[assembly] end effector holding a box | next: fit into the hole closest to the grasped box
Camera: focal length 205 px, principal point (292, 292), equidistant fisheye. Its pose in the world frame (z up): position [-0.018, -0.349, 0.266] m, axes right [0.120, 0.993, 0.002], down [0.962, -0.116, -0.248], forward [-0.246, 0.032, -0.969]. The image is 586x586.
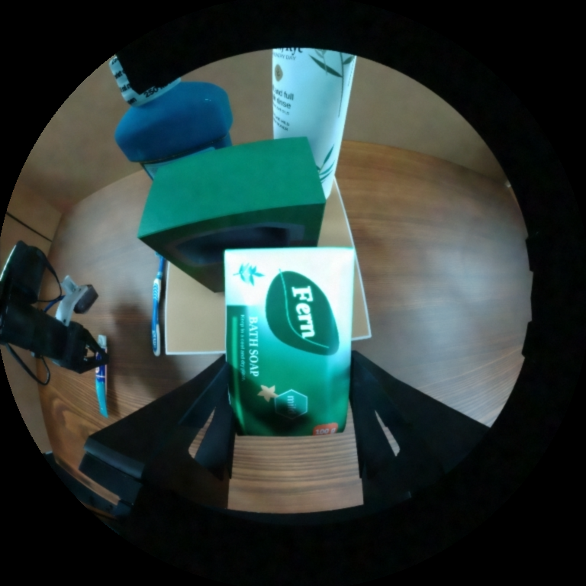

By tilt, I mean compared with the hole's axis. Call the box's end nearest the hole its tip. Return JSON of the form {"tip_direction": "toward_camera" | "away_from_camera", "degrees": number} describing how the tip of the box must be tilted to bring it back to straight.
{"tip_direction": "away_from_camera", "degrees": 13}
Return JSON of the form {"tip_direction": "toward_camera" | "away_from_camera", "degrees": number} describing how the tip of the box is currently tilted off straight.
{"tip_direction": "toward_camera", "degrees": 13}
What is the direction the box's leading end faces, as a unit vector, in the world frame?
[-0.97, 0.10, 0.22]
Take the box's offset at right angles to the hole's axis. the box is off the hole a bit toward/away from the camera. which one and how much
toward, 6 mm
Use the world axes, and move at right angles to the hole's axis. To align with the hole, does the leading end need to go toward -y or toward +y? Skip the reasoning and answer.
-y
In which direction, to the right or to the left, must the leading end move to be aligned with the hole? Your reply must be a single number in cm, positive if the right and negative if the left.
-2.6
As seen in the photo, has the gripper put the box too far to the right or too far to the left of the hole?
It has put it too far to the right.
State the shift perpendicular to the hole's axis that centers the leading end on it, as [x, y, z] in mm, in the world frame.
[0.0, -26.7, -2.8]
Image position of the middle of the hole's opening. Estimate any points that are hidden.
(234, 246)
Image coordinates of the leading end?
(290, 250)
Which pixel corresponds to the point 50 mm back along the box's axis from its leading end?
(291, 358)
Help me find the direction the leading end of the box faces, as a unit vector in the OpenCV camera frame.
[-0.01, -1.00, 0.03]
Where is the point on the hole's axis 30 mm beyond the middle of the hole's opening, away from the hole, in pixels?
(236, 306)
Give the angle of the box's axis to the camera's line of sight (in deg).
76°
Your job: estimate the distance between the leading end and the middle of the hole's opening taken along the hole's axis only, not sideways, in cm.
0.7 cm
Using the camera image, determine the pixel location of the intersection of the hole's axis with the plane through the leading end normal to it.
(235, 260)
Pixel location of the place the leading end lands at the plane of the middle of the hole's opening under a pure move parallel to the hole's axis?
(288, 236)
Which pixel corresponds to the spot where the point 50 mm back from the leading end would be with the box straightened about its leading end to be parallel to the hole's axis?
(304, 362)
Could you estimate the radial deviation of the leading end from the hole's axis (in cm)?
2.7 cm
